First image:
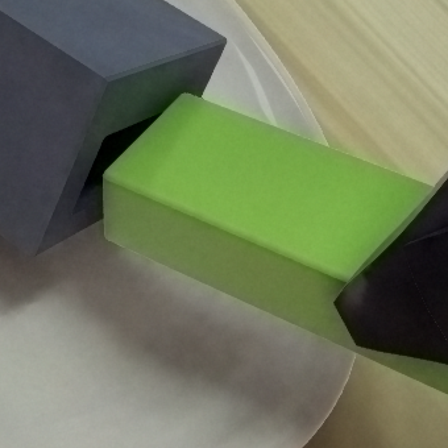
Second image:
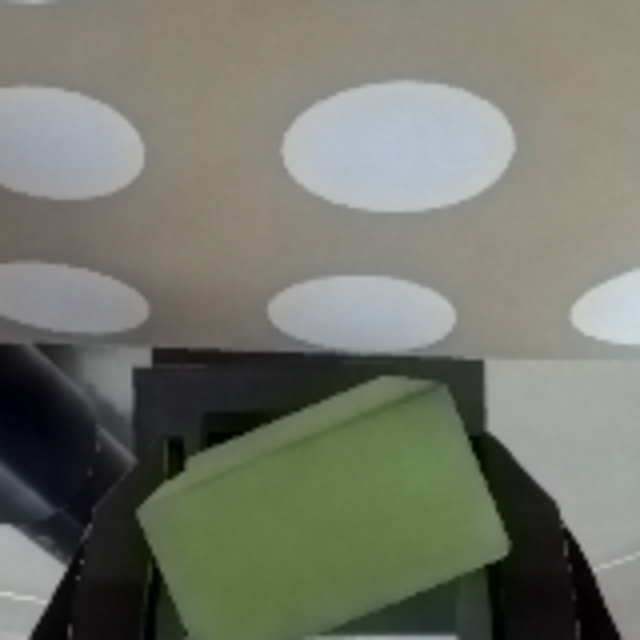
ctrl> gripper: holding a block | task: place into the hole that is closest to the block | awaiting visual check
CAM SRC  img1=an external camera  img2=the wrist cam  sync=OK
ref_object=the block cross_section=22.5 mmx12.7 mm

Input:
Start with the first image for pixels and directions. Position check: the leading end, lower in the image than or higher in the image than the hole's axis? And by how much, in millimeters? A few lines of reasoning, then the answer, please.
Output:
Leading end at [143, 162], hole at [129, 157]
Gap along the axis ≈ 2.2 mm
Pushed straight in, it lands at [131, 154]
Its miss has a component of 3.1 px up in the image
Scale that way ≈ 6.79 px/mm
Offset = 3.1 / 6.79 = 0.5 mm
=> 0.5 mm higher
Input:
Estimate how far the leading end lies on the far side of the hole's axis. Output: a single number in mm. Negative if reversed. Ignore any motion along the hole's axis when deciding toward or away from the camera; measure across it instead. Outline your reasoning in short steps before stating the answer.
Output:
Leading end at [143, 162], hole at [129, 157]
Gap along the axis ≈ 2.2 mm
Pushed straight in, it lands at [131, 154]
Its miss has a component of 0.5 px away from the camera
Scale that way ≈ 2.17 px/mm
Offset = 0.5 / 2.17 = 0.2 mm
=> 0.2
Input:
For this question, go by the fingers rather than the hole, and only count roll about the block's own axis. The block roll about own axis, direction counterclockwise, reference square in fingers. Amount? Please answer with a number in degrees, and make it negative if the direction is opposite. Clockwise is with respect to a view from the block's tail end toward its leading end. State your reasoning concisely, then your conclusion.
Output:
Across its leading end, its midline runs from [100, 207] to [182, 122]
Square in the fingers, that would run from [103, 181] to [178, 145]
So it's rolled about 22° counterclockwise
=> 22
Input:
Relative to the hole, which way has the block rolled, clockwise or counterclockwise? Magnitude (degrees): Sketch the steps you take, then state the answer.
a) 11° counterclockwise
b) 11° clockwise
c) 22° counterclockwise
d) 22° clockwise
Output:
Across its leading end, its midline runs from [100, 207] to [182, 122]
Matched to the hole, that would run from [103, 182] to [178, 145]
So it's rolled about 22° counterclockwise
=> c
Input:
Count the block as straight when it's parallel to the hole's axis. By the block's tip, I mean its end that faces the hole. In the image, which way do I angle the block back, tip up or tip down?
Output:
Tip up
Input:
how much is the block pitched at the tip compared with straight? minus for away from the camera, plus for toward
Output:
-6°
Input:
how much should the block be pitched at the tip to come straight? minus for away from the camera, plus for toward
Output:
+6°
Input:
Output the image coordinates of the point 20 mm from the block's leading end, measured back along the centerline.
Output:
[264, 213]
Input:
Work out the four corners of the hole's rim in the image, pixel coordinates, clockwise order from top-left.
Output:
[104, 136], [183, 103], [150, 174], [70, 216]
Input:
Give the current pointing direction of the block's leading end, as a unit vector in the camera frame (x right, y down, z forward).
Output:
[-0.86, -0.35, 0.36]
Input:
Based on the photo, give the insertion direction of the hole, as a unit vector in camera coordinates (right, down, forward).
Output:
[-0.80, -0.53, 0.28]
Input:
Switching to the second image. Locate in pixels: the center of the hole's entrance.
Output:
[314, 473]
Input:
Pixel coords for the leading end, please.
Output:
[310, 473]
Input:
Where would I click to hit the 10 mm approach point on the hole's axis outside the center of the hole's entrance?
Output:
[315, 458]
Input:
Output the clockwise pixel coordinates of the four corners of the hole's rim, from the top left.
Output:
[200, 411], [426, 406], [429, 536], [202, 541]
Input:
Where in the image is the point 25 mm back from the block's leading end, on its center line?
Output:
[314, 488]
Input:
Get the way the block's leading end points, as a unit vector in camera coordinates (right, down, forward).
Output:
[0.01, -0.14, 0.99]
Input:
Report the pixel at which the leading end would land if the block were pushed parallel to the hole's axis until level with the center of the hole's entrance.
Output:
[310, 476]
